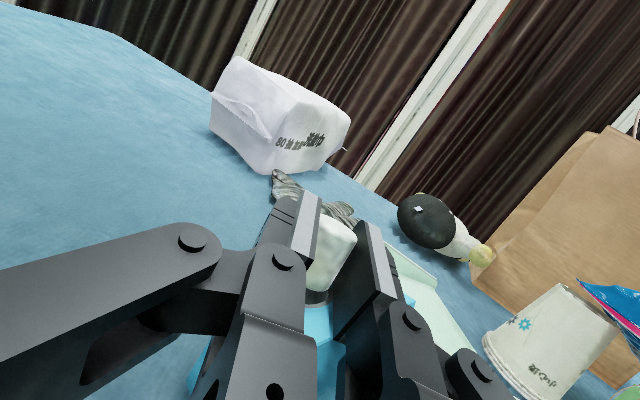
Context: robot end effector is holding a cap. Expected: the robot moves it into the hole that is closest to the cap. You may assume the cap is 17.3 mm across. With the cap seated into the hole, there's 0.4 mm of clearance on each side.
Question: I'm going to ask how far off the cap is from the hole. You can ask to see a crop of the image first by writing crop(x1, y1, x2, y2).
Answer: crop(210, 190, 360, 340)
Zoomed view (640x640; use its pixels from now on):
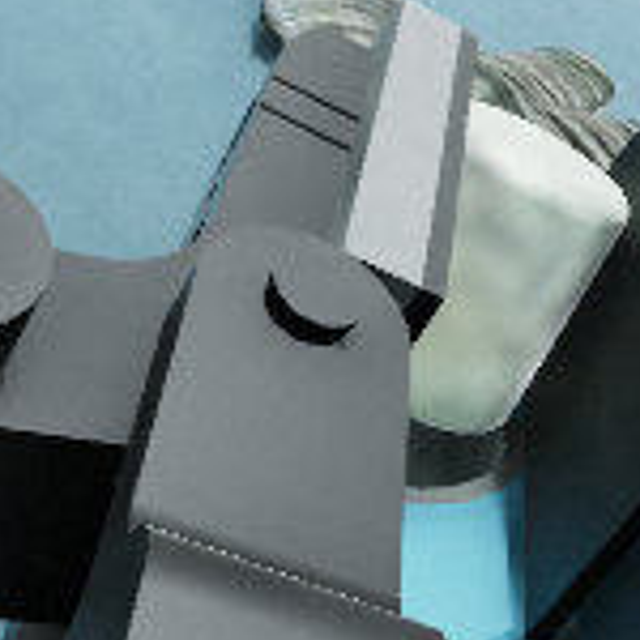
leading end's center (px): [412, 369]
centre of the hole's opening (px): [400, 424]
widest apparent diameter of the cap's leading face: 209 px
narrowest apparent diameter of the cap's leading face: 88 px
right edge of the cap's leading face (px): [504, 418]
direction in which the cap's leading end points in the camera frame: [-0.48, 0.85, 0.19]
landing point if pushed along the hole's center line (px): [400, 428]

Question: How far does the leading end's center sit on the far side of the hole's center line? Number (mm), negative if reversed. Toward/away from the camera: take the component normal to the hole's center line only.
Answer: -0.5

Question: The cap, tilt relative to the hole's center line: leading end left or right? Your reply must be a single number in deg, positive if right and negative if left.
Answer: -18
